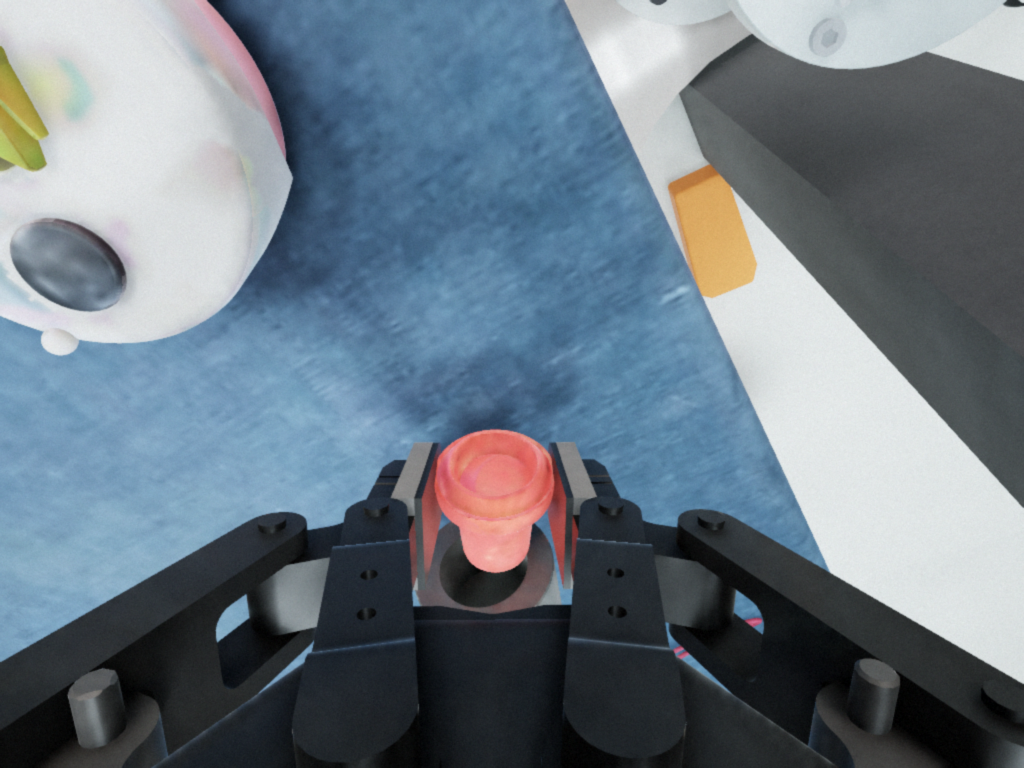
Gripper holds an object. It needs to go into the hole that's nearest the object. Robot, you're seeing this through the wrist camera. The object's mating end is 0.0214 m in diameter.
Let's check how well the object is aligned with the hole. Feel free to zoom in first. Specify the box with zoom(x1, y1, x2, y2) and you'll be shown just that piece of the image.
zoom(400, 410, 640, 650)
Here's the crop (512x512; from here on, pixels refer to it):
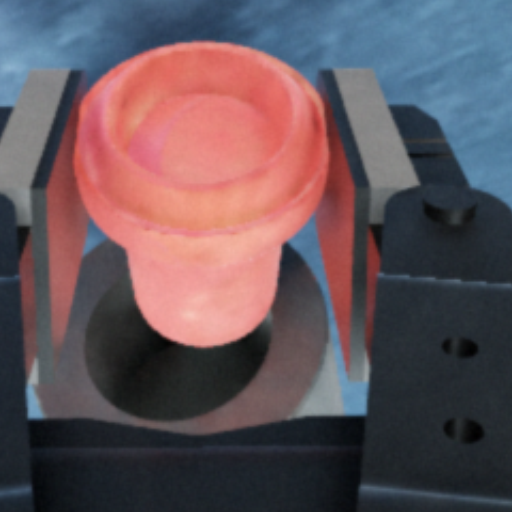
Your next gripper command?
Swing the object's rear end 8 degrees left, pivoting on its leading end. Shift the object 5.1 mm left and 2.5 mm towards the camera. Then push it straight in.
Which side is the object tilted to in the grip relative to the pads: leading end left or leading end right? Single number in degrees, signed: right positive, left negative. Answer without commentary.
1
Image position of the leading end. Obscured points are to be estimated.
(205, 291)
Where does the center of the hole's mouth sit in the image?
(177, 331)
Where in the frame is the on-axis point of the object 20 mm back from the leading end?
(203, 196)
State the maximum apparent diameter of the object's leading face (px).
138
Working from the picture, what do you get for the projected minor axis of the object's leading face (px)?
117
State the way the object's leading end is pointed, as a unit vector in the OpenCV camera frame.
[0.00, 0.78, 0.63]
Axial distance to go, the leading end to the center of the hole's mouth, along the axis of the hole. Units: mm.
3.2 mm
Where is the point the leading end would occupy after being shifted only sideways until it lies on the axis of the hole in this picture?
(173, 318)
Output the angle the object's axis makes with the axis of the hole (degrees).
9
